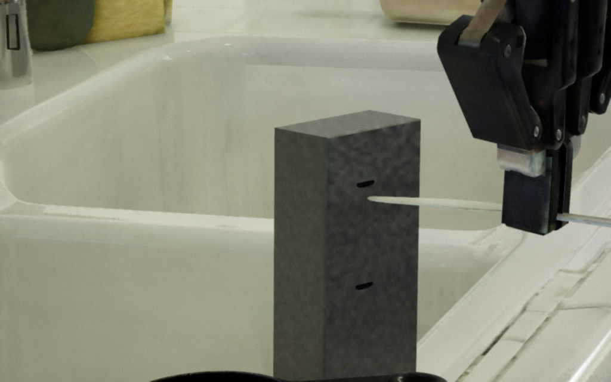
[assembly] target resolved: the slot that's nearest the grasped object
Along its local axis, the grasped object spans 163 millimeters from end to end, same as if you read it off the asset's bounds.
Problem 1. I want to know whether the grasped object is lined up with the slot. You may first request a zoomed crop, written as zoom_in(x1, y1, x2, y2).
zoom_in(340, 140, 440, 240)
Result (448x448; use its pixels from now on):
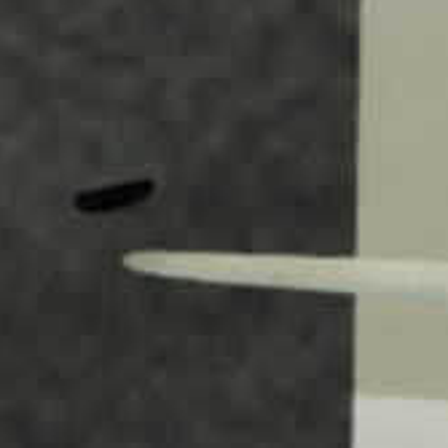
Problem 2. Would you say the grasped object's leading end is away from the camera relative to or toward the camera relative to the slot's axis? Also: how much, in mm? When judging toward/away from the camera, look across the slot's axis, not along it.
Toward, 0.1 mm
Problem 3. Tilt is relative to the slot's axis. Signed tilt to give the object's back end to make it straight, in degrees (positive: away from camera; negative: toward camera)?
-10°
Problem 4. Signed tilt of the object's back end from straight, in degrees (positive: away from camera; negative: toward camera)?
+10°
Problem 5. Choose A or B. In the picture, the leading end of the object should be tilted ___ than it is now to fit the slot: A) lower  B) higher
B
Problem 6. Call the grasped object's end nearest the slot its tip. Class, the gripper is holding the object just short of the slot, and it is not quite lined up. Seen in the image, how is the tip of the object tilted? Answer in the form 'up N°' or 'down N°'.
down 4°
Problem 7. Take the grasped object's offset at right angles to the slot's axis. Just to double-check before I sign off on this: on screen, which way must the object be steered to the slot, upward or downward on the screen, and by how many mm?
Upward, 5.4 mm
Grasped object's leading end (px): (124,257)
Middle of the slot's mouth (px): (114,198)
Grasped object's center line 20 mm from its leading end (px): (305,280)
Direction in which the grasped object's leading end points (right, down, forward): [-0.84, -0.11, 0.53]
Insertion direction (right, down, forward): [-0.72, -0.15, 0.67]
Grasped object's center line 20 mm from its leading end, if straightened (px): (281,290)
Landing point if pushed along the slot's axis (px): (102,253)
